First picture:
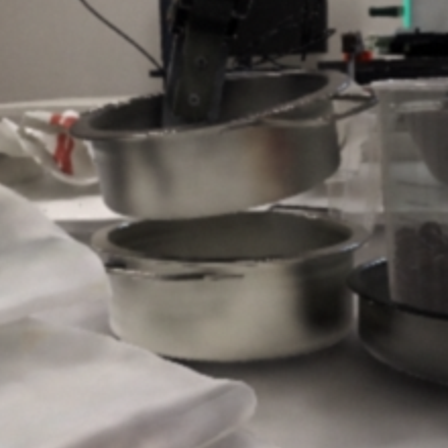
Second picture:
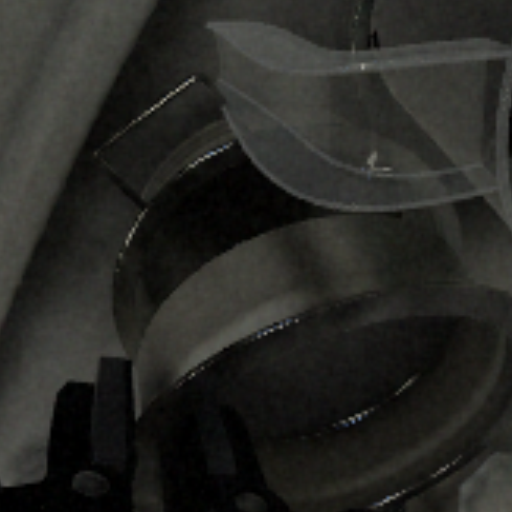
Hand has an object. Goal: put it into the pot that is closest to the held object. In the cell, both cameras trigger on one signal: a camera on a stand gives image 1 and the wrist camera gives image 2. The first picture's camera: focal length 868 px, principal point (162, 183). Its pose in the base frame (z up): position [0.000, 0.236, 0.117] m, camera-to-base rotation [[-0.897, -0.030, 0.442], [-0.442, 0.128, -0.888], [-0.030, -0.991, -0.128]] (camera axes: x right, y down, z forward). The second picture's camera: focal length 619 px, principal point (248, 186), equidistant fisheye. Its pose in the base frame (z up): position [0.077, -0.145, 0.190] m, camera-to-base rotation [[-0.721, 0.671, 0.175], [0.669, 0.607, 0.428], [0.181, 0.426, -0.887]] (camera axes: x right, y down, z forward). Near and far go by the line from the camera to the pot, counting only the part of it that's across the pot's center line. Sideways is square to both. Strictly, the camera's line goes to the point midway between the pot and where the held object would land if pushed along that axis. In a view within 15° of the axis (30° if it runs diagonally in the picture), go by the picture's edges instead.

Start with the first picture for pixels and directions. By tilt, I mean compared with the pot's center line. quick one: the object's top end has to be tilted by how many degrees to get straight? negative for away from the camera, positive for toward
-7°
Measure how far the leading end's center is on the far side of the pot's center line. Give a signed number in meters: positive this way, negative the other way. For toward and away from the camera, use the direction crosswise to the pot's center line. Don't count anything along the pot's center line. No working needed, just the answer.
0.0009
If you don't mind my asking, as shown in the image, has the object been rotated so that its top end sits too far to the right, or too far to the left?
Its top end sits 9° too far to the left.
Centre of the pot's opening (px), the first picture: (228, 231)
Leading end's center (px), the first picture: (221, 182)
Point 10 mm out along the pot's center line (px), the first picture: (228, 203)
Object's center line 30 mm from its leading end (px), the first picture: (206, 100)
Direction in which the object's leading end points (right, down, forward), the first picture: [0.19, 0.95, 0.23]
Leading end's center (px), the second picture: (308, 345)
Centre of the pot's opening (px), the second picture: (298, 299)
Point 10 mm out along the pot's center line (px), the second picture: (307, 321)
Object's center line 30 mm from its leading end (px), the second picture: (347, 448)
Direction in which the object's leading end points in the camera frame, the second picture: [-0.22, -0.58, 0.78]
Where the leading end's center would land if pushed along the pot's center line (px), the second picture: (291, 304)
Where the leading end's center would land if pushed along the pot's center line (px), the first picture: (222, 230)
